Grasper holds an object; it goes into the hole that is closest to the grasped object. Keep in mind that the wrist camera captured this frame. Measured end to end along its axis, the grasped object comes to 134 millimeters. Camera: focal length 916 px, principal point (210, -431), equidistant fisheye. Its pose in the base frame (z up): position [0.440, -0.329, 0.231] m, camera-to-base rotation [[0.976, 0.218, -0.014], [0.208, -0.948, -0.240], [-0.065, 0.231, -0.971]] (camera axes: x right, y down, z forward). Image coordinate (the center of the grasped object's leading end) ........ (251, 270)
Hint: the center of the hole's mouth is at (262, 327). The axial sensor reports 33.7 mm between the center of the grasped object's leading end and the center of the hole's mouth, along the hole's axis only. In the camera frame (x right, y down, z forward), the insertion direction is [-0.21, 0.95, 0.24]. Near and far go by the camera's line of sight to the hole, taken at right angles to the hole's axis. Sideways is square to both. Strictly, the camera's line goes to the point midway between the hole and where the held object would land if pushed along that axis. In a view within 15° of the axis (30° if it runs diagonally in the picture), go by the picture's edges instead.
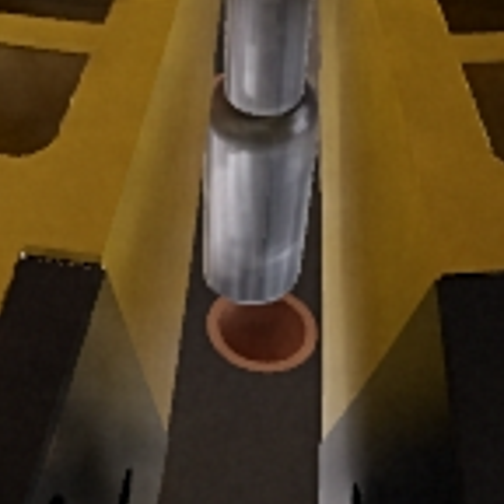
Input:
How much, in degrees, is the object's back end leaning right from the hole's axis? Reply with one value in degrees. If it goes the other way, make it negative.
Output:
-12.2
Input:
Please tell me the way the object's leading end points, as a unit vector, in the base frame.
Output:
[0.22, -0.98, 0.03]
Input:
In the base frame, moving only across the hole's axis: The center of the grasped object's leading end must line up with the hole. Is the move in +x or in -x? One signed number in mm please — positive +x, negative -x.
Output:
10
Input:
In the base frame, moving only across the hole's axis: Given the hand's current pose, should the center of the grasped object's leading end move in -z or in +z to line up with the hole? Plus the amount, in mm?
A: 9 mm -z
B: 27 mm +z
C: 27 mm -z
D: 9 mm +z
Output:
A
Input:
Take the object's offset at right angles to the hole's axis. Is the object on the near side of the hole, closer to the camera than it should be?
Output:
Yes
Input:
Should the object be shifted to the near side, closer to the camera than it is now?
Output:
No
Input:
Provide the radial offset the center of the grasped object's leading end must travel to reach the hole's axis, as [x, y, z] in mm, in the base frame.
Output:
[9.9, 0.0, -9.3]
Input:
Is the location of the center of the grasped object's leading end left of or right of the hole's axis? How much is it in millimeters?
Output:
Left, 6 mm
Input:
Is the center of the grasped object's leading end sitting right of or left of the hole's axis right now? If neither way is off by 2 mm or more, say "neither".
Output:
Left
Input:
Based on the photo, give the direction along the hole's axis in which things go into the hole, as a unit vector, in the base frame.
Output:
[0.00, -1.00, 0.00]
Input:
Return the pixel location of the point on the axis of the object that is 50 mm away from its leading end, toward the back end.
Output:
(260, 26)
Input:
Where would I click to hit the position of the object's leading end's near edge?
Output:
(232, 305)
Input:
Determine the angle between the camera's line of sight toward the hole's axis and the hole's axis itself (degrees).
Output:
31.9°
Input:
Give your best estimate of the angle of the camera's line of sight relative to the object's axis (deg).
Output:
34.4°
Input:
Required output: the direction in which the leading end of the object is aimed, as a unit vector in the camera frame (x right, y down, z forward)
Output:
[0.01, 0.98, 0.20]
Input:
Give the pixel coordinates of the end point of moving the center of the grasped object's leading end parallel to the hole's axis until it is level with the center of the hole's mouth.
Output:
(203, 363)
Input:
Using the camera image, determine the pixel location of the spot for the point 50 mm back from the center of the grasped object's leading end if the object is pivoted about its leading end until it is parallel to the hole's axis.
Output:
(356, 41)
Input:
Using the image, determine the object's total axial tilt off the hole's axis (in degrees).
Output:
12.6°
